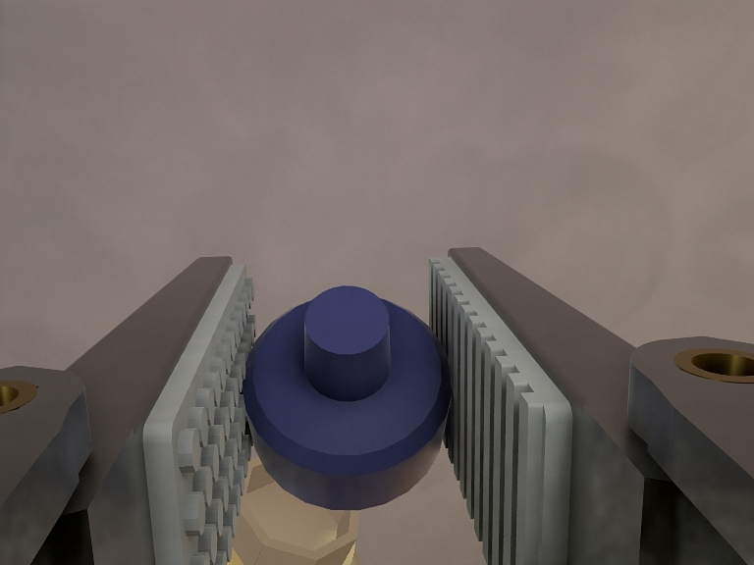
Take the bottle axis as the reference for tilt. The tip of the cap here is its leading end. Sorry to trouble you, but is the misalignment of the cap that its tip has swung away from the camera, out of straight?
Yes

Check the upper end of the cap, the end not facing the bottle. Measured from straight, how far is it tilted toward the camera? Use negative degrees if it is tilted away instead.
23°

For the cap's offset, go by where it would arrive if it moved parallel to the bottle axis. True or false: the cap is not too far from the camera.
True

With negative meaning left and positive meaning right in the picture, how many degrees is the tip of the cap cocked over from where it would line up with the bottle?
12°

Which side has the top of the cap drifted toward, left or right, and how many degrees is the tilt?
Left, 12°

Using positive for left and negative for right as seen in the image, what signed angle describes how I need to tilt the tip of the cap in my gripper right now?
12°

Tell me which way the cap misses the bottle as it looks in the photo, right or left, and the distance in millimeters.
Right, 1.1 millimeters

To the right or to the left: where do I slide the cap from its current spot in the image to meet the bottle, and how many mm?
To the left, 1.1 mm
